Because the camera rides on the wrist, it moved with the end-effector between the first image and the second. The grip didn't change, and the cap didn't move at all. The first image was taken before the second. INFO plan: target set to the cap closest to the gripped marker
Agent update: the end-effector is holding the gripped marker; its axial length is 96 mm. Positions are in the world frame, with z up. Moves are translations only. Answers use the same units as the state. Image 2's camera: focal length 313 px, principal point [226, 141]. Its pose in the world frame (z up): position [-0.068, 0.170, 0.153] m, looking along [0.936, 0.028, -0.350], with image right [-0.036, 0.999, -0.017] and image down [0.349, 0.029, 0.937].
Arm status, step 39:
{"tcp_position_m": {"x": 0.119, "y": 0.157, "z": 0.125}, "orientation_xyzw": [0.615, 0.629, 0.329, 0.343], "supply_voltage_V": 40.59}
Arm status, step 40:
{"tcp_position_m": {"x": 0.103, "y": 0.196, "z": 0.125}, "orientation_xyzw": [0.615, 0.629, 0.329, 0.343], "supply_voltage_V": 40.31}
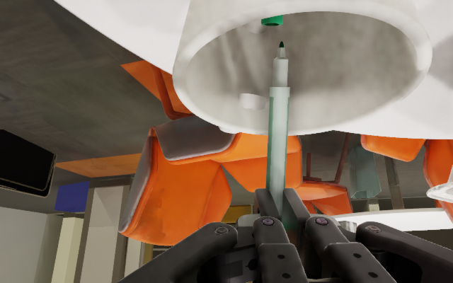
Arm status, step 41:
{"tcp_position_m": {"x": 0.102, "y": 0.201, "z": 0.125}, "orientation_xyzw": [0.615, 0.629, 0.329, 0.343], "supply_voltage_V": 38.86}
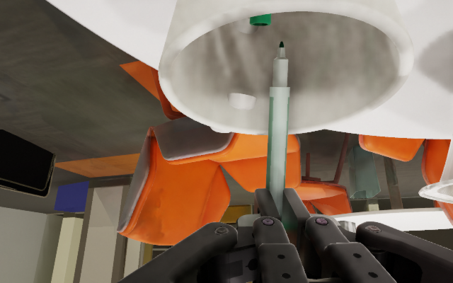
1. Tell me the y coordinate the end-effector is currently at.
0.201 m
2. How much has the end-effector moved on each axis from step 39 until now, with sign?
{"x": -0.017, "y": 0.044, "z": 0.000}
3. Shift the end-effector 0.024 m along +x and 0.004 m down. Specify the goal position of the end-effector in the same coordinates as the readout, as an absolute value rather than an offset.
{"x": 0.126, "y": 0.201, "z": 0.121}
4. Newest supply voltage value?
38.86 V
